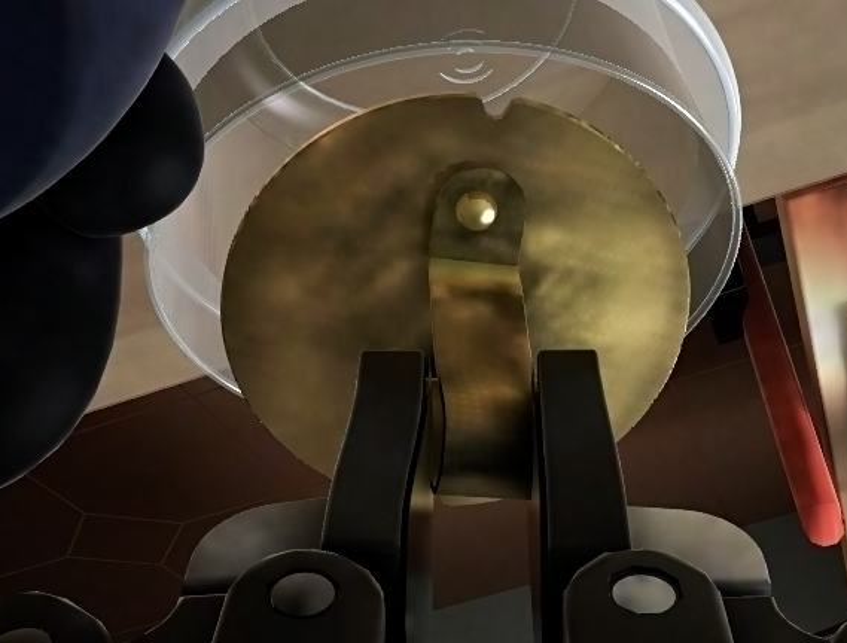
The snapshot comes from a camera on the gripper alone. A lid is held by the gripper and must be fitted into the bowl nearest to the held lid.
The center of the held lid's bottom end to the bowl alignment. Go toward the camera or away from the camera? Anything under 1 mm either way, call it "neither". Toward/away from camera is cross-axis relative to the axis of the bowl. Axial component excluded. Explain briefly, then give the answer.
Leading end at [460, 314], bowl at [452, 278]
Gap along the axis ≈ 17.0 mm
Pushed straight in, it lands at [447, 215]
Its miss has a component of 62.4 px toward the camera
Scale that way ≈ 4.59 px/mm
Offset = 62.4 / 4.59 = 13.6 mm
So: away

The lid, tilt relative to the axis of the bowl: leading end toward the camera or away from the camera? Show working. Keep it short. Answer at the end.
If it were straight, the lid would be seen about 53° from end-on
It's seen about 29° from end-on
Its tail end leans 53 - 29 = 24° toward the camera, so its leading end points away from the camera
So: away

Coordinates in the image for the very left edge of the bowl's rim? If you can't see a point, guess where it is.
[164, 315]

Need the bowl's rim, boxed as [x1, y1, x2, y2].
[155, 53, 733, 430]

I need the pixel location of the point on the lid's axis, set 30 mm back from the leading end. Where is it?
[484, 448]

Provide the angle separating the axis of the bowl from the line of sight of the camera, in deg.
51°
